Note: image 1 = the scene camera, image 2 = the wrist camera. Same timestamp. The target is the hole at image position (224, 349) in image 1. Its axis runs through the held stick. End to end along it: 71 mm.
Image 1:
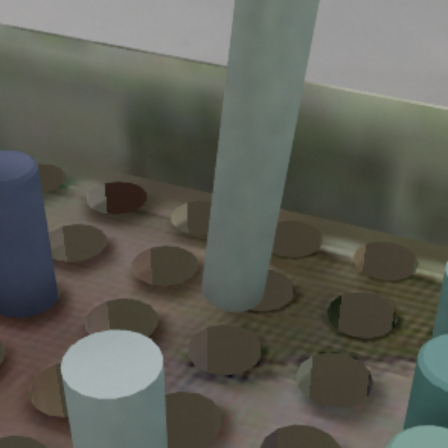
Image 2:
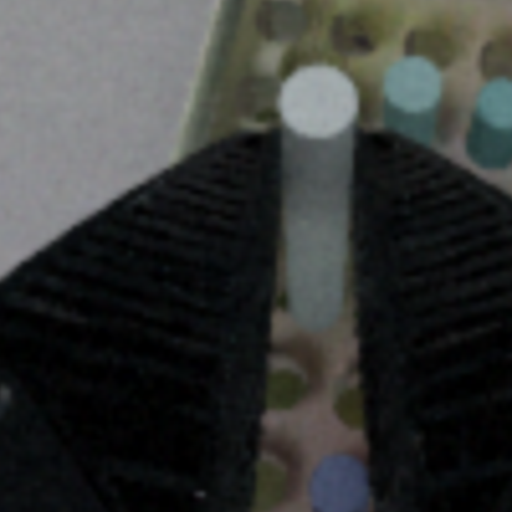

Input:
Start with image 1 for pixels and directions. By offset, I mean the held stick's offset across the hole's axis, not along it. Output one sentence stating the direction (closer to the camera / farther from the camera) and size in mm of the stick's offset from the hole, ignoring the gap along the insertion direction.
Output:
The stick is 9.6 mm farther from the camera.
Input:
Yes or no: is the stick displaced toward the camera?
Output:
No
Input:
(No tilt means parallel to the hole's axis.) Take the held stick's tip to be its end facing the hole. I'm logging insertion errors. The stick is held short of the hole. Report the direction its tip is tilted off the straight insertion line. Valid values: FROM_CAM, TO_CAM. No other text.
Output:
FROM_CAM
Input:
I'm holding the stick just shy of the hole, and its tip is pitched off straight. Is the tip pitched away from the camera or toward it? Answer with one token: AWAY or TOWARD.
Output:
AWAY
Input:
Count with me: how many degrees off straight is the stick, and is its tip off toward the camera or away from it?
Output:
2 degrees, away from the camera.
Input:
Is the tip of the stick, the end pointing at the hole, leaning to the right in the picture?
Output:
No
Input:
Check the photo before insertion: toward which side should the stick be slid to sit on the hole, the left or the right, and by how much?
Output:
The left, 0.9 mm
